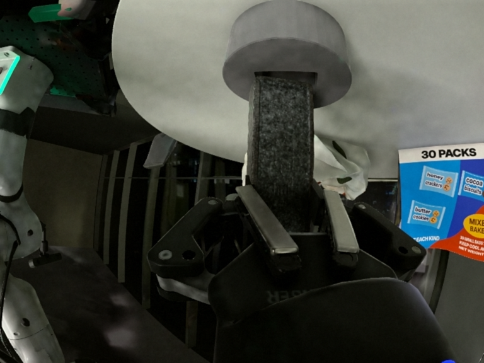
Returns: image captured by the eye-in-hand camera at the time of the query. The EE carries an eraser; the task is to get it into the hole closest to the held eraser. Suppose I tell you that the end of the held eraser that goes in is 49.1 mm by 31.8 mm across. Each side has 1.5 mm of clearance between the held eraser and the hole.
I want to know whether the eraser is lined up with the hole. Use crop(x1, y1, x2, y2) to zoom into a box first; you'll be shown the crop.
crop(160, 20, 390, 250)
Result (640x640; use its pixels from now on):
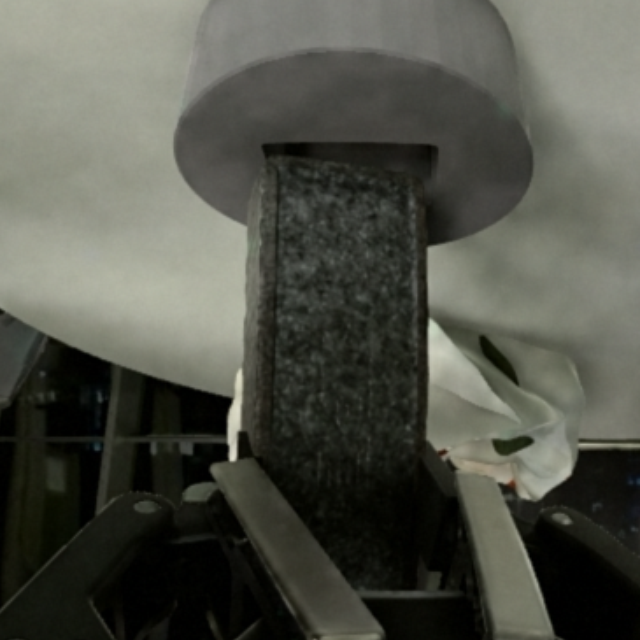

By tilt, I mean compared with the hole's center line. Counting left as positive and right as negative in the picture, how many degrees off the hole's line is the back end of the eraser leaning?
-3°

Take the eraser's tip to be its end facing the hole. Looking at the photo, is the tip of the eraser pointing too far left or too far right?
It's pointing too far left.

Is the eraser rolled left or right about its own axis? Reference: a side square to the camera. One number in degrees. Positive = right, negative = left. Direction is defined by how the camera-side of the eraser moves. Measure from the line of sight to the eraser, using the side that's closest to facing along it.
16

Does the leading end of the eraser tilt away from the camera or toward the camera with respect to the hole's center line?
Toward

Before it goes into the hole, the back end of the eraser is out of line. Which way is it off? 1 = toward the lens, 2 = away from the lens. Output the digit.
2

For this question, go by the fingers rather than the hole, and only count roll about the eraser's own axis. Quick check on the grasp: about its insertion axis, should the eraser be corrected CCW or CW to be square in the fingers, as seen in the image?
CCW

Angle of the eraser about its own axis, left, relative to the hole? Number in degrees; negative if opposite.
-21

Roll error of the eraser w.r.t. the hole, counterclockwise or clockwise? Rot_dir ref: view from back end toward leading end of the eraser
Clockwise
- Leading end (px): (332, 182)
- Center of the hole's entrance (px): (352, 174)
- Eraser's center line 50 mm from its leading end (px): (332, 339)
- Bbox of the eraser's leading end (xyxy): [252, 151, 420, 209]
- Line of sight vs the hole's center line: 56°
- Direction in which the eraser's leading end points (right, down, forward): [0.04, -1.00, -0.02]
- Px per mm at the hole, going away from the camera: 1.7
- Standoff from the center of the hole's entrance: 3.7 mm
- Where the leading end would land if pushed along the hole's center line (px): (333, 172)
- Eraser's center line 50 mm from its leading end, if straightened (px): (322, 332)
